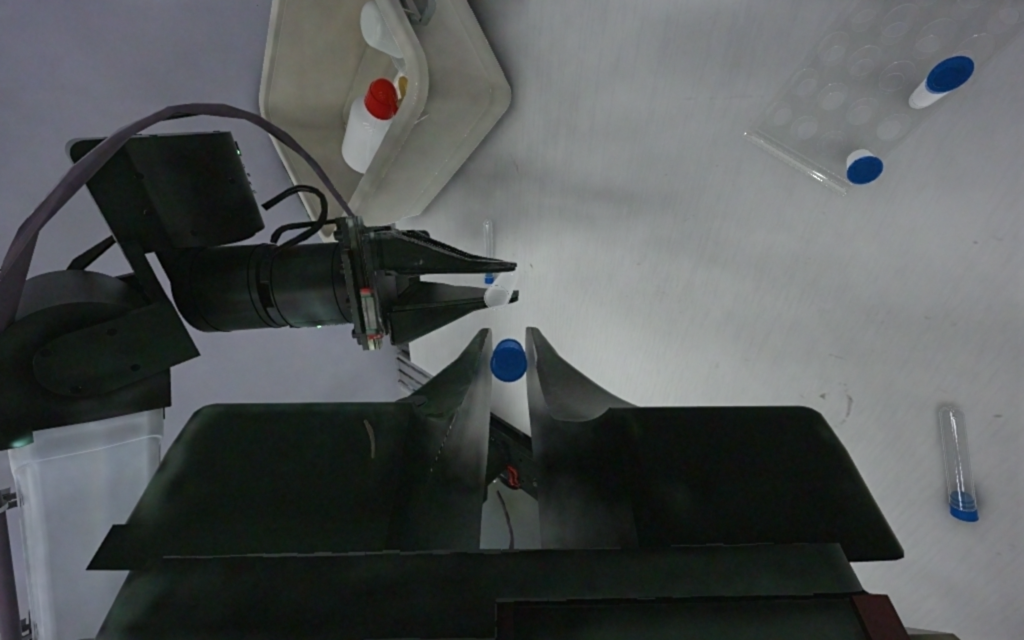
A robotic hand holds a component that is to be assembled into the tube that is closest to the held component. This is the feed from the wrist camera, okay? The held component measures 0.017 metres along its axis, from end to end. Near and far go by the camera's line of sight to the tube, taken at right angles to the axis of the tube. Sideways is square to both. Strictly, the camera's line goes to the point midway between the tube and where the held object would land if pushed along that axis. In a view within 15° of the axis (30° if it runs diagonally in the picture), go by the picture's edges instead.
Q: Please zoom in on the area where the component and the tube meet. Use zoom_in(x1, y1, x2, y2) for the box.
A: zoom_in(440, 260, 590, 410)
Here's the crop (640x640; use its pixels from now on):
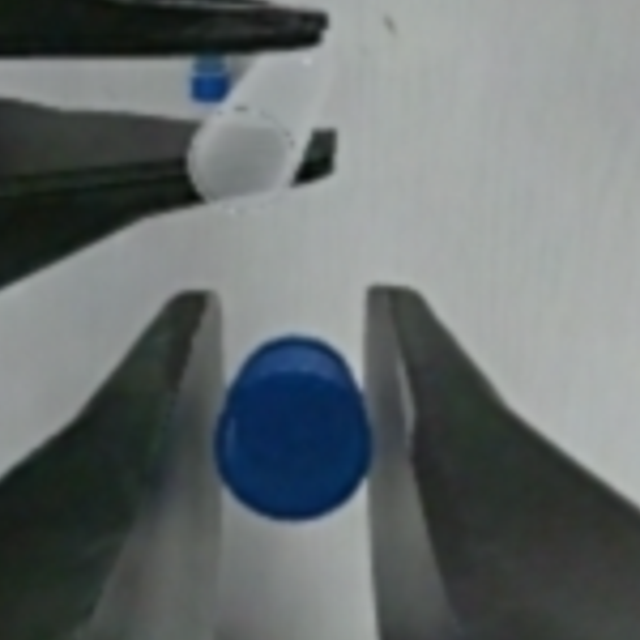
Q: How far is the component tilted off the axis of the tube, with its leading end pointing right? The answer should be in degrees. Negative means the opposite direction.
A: -3
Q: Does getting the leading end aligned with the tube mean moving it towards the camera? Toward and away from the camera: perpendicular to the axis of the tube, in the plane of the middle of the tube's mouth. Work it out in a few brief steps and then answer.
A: Leading end at (295, 388), tube at (242, 162)
Gap along the axis ≈ 35.3 mm
Pushed straight in, it lands at (324, 280)
Its miss has a component of 79.3 px away from the camera
Scale that way ≈ 8.55 px/mm
Offset = 79.3 / 8.55 = 9.3 mm
So: Yes
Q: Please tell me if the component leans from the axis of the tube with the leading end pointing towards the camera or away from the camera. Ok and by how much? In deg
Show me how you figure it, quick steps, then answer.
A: Leading end at (295, 388)
10 mm back along its center line: (294, 422)
If it were straight, that would be at (285, 429)
The difference has a component of 10.0 px towards the camera
At about 10.92 px/mm, that's 10.0 / 10.92 = 0.9 mm
Its back end leans asin(0.9 / 10) = 5° that way, so its leading end points away from the camera
So: 5° away
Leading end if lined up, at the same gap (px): (193, 243)
